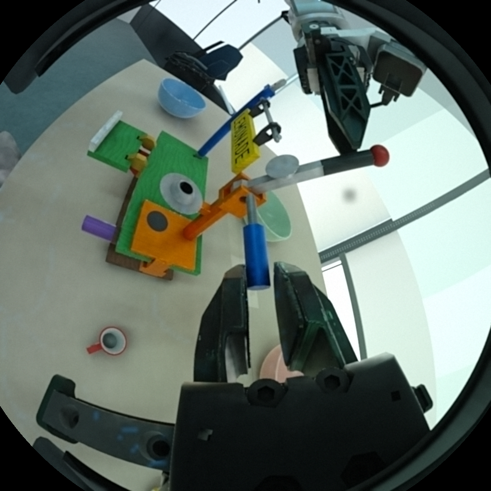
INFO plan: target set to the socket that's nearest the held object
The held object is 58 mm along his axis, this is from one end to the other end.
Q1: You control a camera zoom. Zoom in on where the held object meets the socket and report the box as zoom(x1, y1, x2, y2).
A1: zoom(210, 130, 320, 240)
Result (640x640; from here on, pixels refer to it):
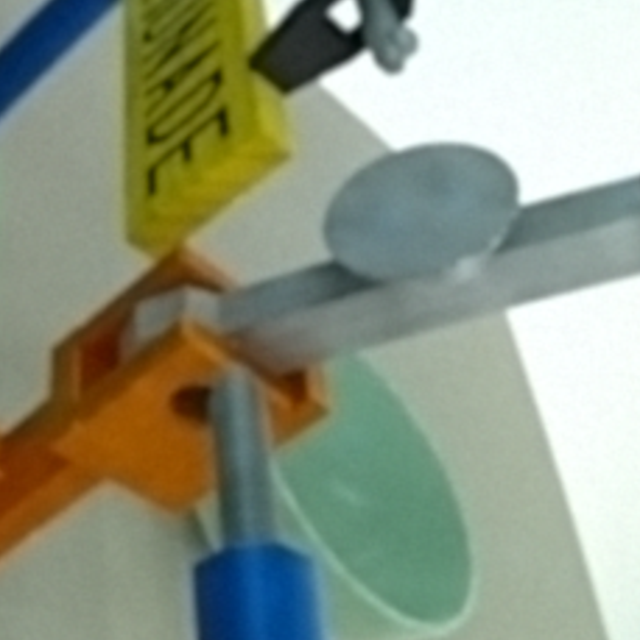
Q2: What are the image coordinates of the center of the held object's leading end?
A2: (234, 374)
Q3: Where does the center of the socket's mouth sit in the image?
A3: (195, 405)
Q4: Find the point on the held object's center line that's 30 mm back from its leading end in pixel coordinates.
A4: (257, 624)
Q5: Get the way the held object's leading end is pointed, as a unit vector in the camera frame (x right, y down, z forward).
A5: [-0.06, -0.91, 0.40]
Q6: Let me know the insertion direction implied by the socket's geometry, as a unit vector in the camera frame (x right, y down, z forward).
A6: [-0.05, -0.87, 0.49]
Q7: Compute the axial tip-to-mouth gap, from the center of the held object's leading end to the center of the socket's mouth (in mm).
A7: 9.7 mm
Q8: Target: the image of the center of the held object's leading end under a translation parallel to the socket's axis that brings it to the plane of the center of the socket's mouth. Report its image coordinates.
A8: (228, 313)
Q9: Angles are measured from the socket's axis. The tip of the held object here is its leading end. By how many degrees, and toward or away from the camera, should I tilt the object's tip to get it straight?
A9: 6 degrees, away from the camera.
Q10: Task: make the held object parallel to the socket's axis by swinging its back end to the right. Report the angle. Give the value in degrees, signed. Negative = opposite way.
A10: 0
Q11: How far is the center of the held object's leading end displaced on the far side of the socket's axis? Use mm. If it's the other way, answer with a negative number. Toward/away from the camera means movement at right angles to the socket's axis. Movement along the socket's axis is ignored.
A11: -15.3
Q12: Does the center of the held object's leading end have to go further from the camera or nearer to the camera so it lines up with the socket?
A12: further
